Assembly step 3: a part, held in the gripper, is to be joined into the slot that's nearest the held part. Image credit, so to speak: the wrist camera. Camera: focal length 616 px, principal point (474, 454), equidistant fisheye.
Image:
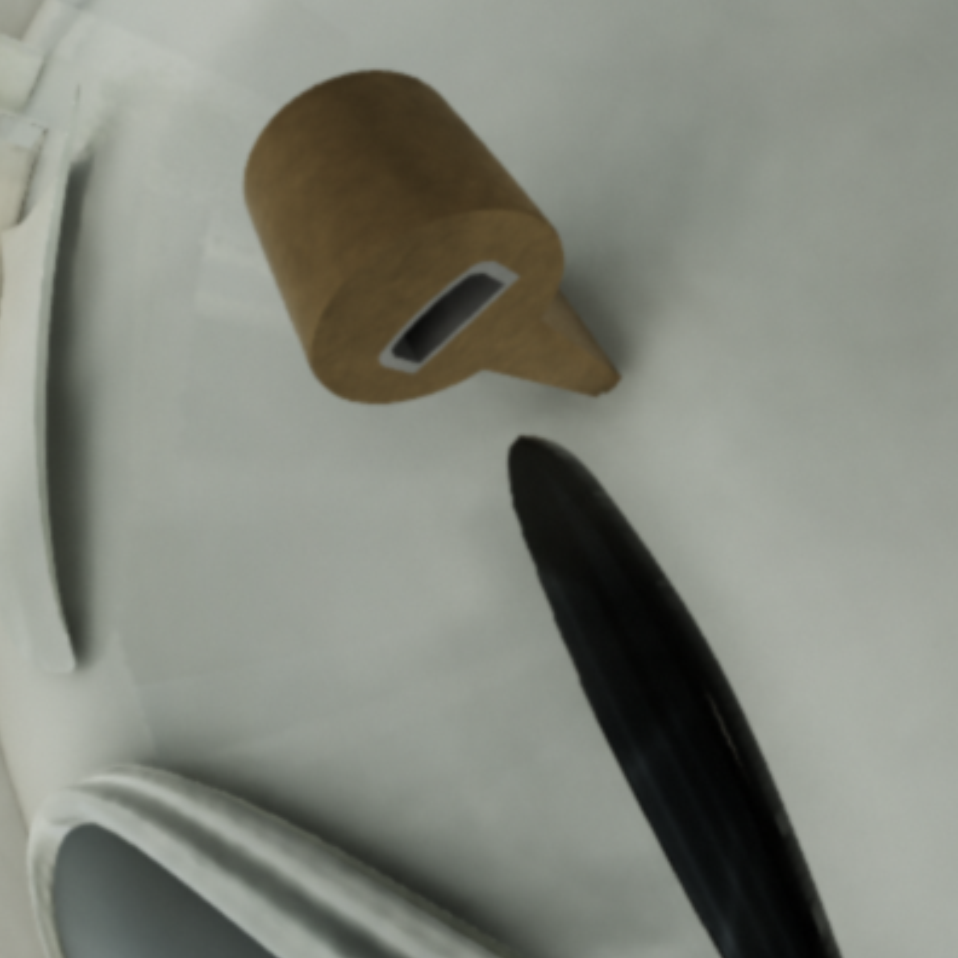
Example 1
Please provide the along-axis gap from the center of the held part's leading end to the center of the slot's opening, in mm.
11.8 mm
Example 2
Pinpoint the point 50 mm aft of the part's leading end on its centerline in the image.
(754, 885)
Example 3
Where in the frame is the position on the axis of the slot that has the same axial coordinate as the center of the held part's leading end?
(501, 415)
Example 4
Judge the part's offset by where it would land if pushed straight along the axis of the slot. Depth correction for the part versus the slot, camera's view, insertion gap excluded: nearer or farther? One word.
nearer
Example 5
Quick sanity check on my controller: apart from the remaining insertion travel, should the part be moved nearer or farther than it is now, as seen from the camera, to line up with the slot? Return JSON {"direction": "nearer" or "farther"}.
{"direction": "nearer"}
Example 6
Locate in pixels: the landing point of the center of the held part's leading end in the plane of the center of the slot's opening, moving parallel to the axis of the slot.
(468, 351)
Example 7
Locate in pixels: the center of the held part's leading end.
(520, 440)
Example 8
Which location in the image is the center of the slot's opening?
(444, 318)
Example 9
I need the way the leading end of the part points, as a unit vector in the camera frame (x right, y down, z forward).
[-0.42, -0.82, 0.38]
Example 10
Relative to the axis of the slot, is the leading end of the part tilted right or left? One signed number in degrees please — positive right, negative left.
1.2
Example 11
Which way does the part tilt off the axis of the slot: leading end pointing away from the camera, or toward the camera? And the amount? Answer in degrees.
away, 1.5°
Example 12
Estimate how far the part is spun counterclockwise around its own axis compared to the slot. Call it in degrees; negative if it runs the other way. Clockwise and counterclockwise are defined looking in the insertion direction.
9.7
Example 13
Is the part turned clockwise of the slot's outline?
No.
